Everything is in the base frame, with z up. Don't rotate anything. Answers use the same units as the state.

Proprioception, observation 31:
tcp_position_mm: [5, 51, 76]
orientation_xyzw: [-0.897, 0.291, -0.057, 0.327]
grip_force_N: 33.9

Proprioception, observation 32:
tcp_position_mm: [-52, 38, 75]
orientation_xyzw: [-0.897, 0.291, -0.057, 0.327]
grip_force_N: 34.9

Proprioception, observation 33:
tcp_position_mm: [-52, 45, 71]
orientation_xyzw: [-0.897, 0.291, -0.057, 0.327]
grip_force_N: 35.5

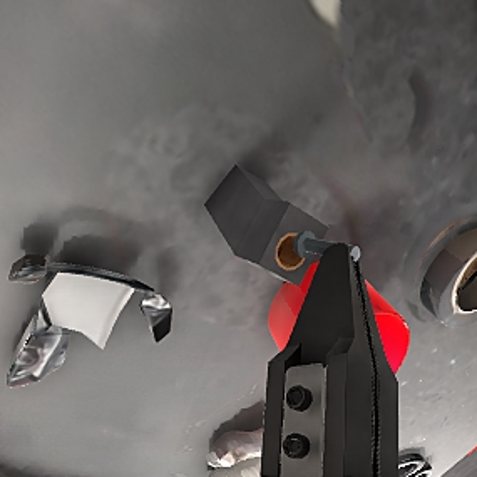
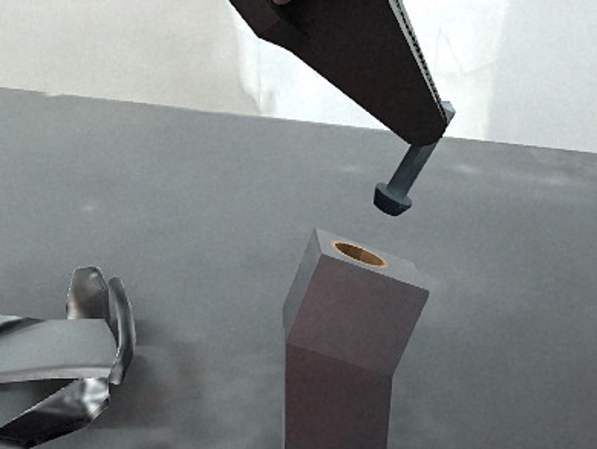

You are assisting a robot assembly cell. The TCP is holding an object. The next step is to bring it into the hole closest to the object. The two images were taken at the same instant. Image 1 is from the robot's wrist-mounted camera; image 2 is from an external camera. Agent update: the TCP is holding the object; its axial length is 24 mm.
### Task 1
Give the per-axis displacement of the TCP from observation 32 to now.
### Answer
[0, 7, -4]
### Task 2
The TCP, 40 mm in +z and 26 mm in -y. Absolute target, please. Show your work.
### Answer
Now at [-52, 45, 71]
Move by [0, -26, 40]
x: -52 + 0 = -52
y: 45 - 26 = 19
z: 71 + 40 = 111
=> [-52, 19, 111]
